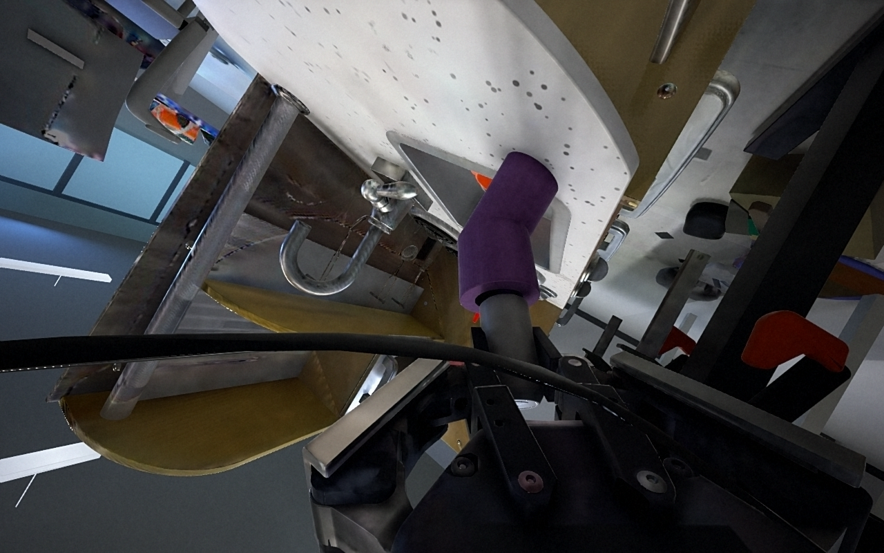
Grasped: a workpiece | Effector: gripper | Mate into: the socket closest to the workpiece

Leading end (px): (503, 304)
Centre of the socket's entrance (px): (499, 299)
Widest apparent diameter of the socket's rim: 49 px
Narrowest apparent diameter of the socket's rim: 20 px
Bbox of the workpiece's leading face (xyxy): [479, 291, 526, 315]
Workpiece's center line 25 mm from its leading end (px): (508, 345)
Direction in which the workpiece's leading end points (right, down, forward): [0.01, -0.81, 0.58]
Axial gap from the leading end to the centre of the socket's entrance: 4.0 mm
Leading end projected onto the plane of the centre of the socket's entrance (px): (502, 298)
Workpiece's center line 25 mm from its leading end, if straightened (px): (507, 347)
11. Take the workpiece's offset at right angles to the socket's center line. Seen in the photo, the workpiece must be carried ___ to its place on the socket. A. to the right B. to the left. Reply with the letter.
B
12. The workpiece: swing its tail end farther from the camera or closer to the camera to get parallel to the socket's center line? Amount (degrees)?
6° farther
